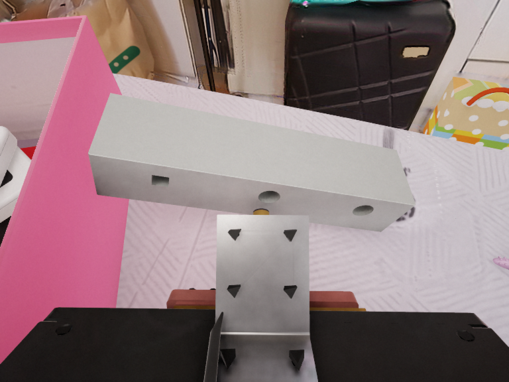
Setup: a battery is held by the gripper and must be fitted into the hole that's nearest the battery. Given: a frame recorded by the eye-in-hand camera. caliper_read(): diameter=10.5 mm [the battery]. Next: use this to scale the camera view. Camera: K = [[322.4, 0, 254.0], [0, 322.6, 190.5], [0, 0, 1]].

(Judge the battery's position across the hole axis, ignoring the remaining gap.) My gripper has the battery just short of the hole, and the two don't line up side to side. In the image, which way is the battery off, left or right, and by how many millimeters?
Left, 5 mm
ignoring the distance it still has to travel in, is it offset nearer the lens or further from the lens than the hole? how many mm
further from the lens, 10 mm
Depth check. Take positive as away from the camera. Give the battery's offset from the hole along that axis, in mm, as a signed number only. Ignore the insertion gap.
+10
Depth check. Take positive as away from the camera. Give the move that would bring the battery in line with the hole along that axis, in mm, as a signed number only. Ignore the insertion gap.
-10
